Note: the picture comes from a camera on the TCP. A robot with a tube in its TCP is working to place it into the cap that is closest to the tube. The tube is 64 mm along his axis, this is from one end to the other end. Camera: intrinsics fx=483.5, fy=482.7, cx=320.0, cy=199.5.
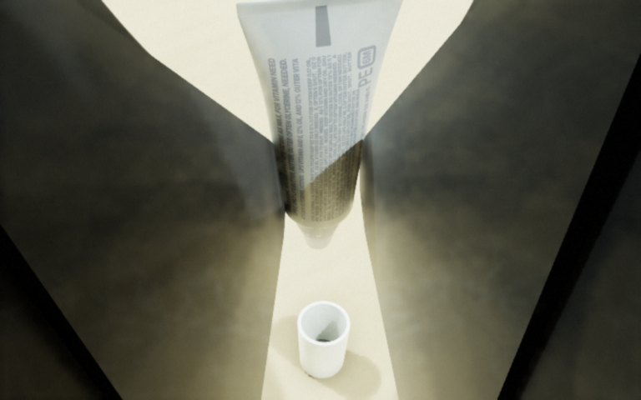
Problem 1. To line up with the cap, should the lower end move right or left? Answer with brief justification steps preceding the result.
Lower end at (317, 238), cap at (323, 322)
Gap along the axis ≈ 30.7 mm
Pushed straight in, it lands at (314, 313)
Its miss has a component of 10.4 px left
Scale that way ≈ 3.49 px/mm
Offset = 10.4 / 3.49 = 3.0 mm
So: right
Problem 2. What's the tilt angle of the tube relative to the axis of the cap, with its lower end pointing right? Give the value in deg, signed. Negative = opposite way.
1
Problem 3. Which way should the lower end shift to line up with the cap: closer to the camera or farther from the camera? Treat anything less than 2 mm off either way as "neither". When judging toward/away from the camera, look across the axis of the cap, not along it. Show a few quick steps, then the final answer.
Lower end at (317, 238), cap at (323, 322)
Gap along the axis ≈ 30.7 mm
Pushed straight in, it lands at (314, 313)
Its miss has a component of 8.0 px farther from the camera
Scale that way ≈ 2.92 px/mm
Offset = 8.0 / 2.92 = 2.7 mm
So: closer
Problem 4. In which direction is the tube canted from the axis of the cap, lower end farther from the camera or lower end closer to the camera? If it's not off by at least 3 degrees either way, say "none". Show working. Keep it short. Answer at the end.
If it were straight, the tube would be seen about 45° from end-on
It's seen about 33° from end-on
Its back end leans 45 - 33 = 12° closer to the camera, so its lower end points farther from the camera
So: farther
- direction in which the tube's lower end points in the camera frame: [-0.01, 0.61, 0.79]
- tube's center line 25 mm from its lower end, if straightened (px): (322, 156)
